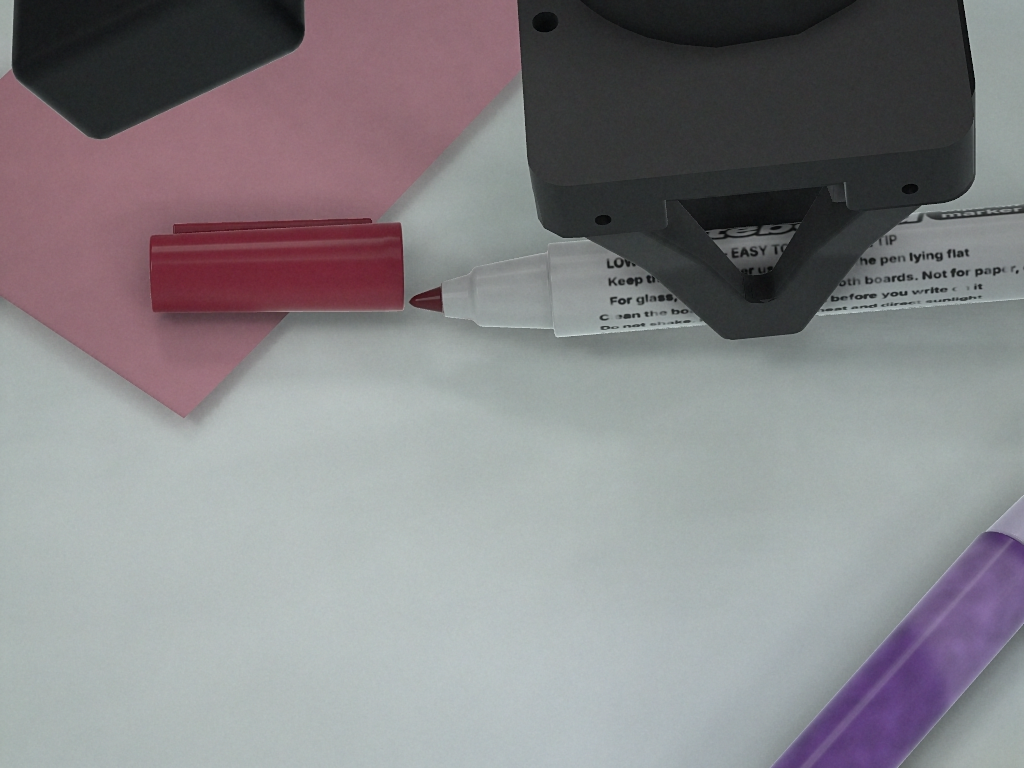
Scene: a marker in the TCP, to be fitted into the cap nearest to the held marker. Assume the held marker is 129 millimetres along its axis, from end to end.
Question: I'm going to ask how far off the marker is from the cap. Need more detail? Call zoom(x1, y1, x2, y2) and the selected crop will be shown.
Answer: zoom(360, 150, 600, 390)
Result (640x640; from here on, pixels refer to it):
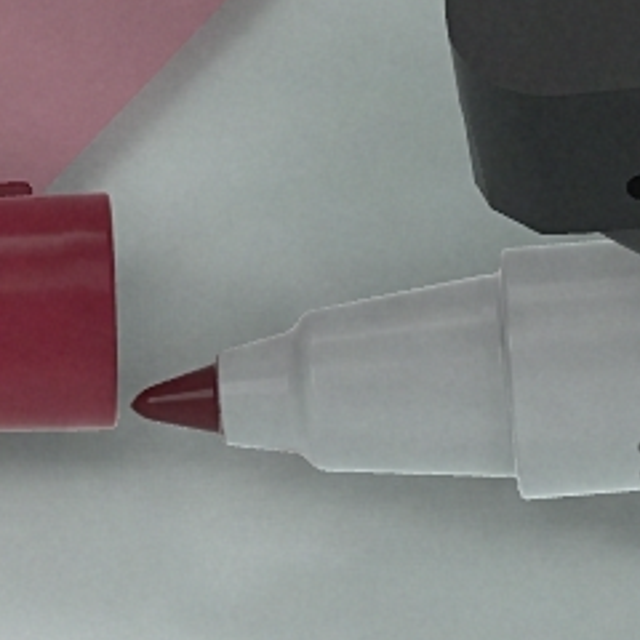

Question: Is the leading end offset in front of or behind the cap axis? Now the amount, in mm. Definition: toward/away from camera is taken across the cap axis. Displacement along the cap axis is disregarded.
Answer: Hard to tell from this view: probably between 31.0 mm in front and 1.0 mm in front. I'd look again from closer, or from another side.

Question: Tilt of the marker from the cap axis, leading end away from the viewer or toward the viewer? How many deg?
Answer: away, 4.9 degrees

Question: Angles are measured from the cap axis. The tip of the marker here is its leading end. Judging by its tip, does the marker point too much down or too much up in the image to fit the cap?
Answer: down

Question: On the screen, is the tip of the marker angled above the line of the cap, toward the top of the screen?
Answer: No

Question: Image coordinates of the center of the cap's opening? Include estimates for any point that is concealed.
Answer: (113, 310)

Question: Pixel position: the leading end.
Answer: (128, 406)

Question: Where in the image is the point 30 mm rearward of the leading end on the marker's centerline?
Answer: (586, 368)

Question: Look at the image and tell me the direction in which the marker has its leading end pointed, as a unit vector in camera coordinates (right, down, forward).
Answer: [-1.00, 0.08, 0.04]

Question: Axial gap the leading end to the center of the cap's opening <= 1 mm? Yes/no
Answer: yes

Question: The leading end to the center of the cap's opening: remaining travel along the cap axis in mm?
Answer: 0.6 mm

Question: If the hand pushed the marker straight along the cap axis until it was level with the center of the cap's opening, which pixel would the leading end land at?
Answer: (118, 406)

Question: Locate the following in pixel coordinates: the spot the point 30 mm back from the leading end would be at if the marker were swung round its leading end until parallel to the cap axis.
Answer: (586, 392)
